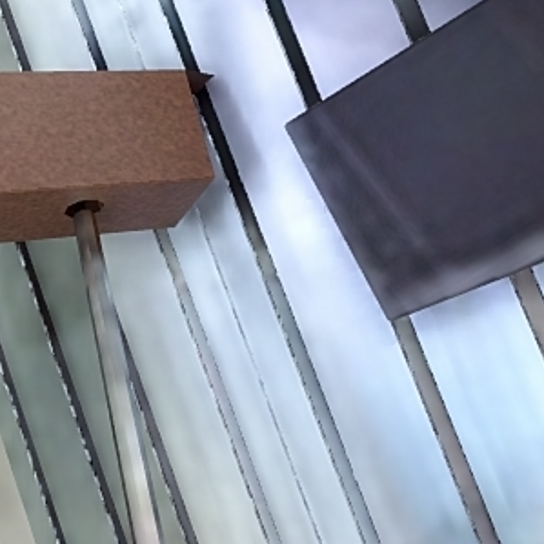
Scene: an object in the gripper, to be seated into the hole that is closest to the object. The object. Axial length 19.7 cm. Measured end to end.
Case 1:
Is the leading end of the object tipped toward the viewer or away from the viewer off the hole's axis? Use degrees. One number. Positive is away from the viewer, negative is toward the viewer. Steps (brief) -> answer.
If it were straight, the object would be seen about 67° from end-on
It's seen about 48° from end-on
Its rear end leans 67 - 48 = 19° toward the viewer, so its leading end points away from the viewer
So: 19

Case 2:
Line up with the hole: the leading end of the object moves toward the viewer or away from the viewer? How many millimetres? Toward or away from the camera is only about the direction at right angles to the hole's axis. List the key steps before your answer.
Leading end at x=84, y=217, hole at x=84, y=208
Gap along the axis ≈ 1.3 mm
Pushed straight in, it lands at x=83, y=213
Its miss has a component of 3.9 px away from the viewer
Scale that way ≈ 1.56 px/mm
Offset = 3.9 / 1.56 = 2.5 mm
So: 2.5 mm toward

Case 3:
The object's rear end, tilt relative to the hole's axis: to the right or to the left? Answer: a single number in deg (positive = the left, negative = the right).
1
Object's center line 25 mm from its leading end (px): x=99, y=292
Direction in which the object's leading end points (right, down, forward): [-0.17, -0.77, 0.62]
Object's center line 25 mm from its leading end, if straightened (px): x=103, y=307
